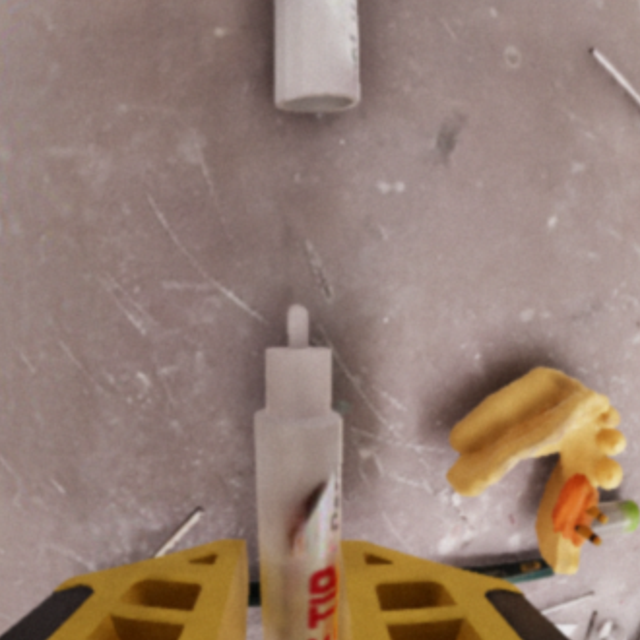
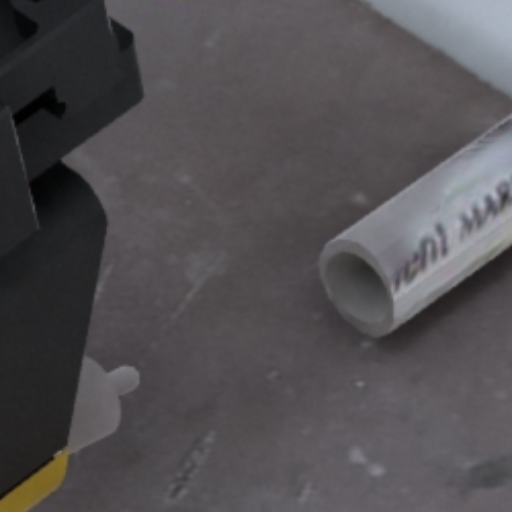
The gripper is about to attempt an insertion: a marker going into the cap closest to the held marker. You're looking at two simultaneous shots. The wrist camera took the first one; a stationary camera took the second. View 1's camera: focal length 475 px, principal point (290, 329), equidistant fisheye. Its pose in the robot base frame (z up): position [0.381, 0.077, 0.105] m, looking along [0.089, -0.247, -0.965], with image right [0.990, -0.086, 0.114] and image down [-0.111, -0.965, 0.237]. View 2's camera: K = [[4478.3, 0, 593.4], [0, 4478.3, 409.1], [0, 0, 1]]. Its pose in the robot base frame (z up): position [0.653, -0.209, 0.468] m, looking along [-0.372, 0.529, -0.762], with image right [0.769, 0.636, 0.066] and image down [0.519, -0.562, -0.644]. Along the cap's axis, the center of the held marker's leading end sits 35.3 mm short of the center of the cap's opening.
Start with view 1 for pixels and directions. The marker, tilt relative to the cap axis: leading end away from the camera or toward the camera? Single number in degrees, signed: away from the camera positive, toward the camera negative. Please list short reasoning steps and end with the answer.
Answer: Leading end at (297, 304)
50 mm back along its center line: (299, 572)
If it were straight, that would be at (296, 541)
The difference has a component of 35.8 px toward the camera
At about 3.24 px/mm, that's 35.8 / 3.24 = 11.0 mm
Its back end leans asin(11.0 / 50) = 13° that way, so its leading end points away from the camera
Final answer: 13
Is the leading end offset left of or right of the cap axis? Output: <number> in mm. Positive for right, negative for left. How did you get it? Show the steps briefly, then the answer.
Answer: Leading end at (297, 304), cap at (317, 103)
Gap along the axis ≈ 35.3 mm
Pushed straight in, it lands at (297, 93)
Its miss has a component of 19.5 px left
Scale that way ≈ 5.87 px/mm
Offset = 19.5 / 5.87 = 3.3 mm
Final answer: -3.3
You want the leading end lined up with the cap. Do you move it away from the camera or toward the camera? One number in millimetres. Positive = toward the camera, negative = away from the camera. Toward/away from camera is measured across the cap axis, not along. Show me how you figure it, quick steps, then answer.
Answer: View 1: leading end at (297, 304), cap at (317, 103)
View 2: leading end at (136, 373), cap at (357, 287)
Let g be the gap along the axis, d the offset away from view 1's camera, and s the offset to the right in view 1
s ≈ -3.3 mm
In view 1 it looks 32.8 mm out along the axis: 0.98 g + 0.22 d = 32.8
In view 2 it looks -7.3 mm across the axis (down is positive): 0.65 d + 0.76 s = -7.3
Solving: g = 35.1 mm, d = -7.4 mm
Final answer: -7.4
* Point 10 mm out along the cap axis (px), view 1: (317, 157)
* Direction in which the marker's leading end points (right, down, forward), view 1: [-0.01, -1.00, -0.03]
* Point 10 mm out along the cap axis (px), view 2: (302, 325)
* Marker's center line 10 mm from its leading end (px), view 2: (77, 401)
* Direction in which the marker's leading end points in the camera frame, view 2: [0.68, -0.36, 0.64]
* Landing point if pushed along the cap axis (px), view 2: (335, 235)
